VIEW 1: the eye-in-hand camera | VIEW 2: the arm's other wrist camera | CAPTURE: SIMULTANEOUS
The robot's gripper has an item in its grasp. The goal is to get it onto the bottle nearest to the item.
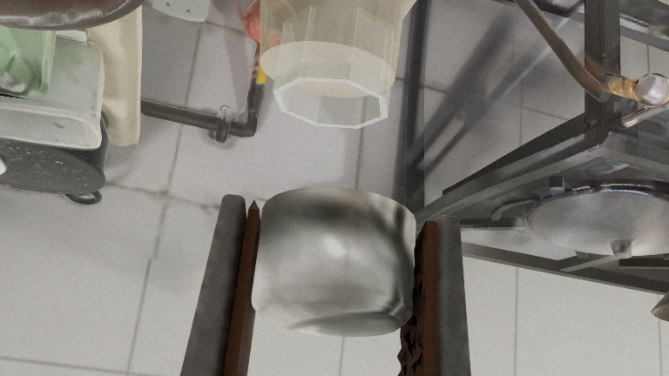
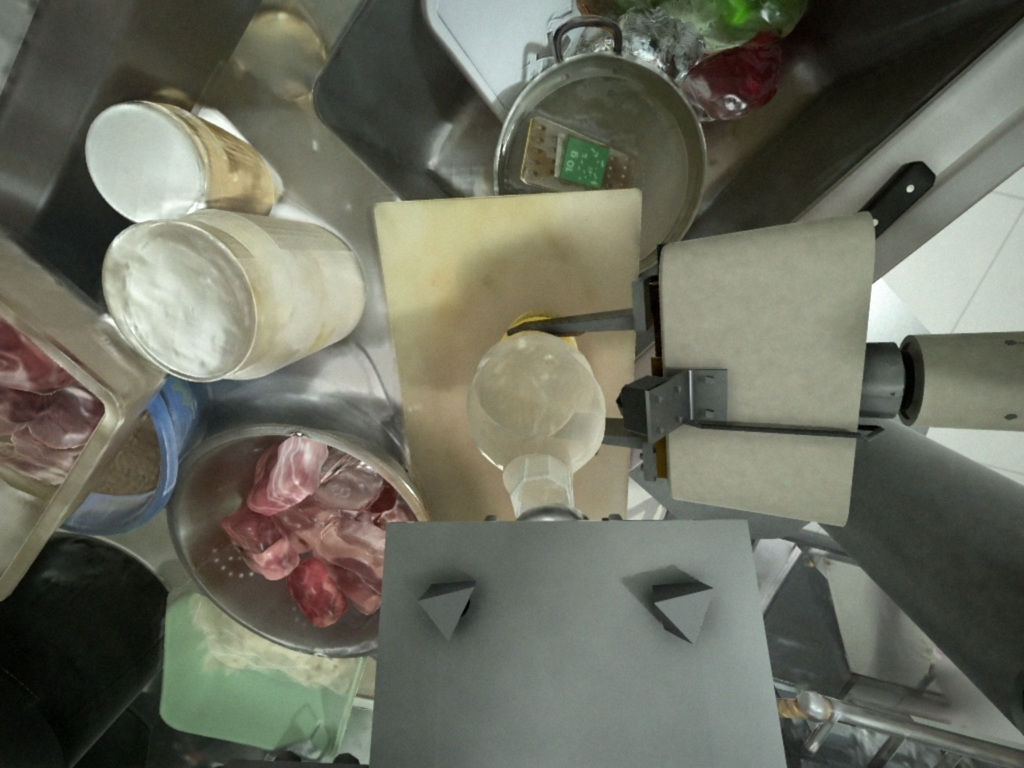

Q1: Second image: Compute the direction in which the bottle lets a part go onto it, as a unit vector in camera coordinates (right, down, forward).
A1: [0.09, -0.31, 0.95]

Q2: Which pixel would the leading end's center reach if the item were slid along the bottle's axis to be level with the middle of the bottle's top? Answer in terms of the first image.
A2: [351, 107]

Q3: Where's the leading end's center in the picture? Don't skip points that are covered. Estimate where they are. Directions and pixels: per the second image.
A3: [553, 545]

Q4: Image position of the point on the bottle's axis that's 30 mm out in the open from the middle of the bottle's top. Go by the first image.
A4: [314, 246]

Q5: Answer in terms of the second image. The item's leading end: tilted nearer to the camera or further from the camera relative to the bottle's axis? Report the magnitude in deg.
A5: 7° further

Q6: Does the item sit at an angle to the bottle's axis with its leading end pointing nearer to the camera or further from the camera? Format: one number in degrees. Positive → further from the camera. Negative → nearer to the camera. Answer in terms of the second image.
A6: 7

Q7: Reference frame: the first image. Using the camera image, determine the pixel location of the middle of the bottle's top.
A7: [331, 105]

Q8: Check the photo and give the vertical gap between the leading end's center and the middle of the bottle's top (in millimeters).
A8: 24.2

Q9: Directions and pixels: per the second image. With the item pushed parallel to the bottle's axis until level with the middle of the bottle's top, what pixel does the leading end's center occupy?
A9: [553, 502]

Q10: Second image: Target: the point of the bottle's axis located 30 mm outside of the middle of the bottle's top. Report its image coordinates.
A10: [540, 557]

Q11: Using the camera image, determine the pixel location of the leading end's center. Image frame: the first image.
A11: [338, 219]

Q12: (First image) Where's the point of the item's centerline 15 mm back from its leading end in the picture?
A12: [331, 293]

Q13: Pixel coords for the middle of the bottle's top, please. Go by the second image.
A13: [542, 502]

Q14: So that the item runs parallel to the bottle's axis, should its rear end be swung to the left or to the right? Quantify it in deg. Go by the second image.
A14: 1° left
